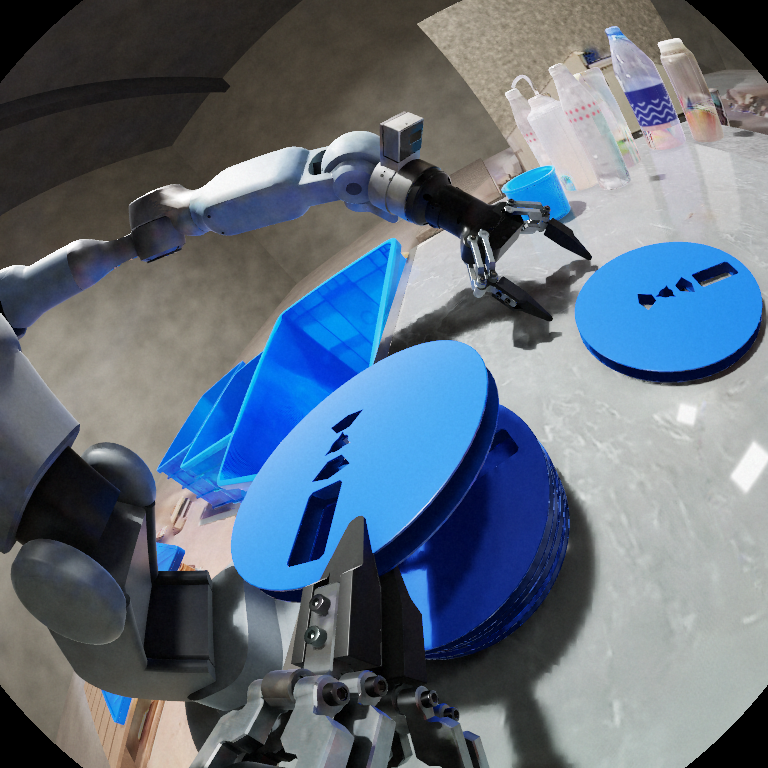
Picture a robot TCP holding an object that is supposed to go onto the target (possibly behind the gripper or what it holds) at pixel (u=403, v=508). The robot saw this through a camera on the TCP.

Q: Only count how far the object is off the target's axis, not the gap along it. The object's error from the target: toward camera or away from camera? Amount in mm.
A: Away from camera, 13.2 mm.
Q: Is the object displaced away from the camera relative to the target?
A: Yes
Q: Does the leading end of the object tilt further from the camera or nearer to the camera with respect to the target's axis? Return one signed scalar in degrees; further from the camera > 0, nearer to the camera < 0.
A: -6.9
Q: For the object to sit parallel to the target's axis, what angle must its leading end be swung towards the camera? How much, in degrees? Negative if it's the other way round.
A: -6.9
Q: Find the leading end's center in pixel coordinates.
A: [352, 457]
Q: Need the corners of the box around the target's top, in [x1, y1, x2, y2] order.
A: [302, 396, 549, 654]
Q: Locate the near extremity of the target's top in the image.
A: [515, 590]
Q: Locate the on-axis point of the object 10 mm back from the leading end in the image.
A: [341, 445]
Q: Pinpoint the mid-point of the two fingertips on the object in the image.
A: [368, 524]
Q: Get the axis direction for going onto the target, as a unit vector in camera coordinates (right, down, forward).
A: [0.59, 0.65, 0.47]
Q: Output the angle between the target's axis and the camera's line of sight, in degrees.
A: 44.9
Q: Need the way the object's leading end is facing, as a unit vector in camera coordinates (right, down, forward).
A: [0.59, 0.73, 0.34]
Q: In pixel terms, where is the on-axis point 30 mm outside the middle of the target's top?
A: [373, 485]
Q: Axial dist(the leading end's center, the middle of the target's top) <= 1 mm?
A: No
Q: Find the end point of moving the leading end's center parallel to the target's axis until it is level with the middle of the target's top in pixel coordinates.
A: [397, 493]
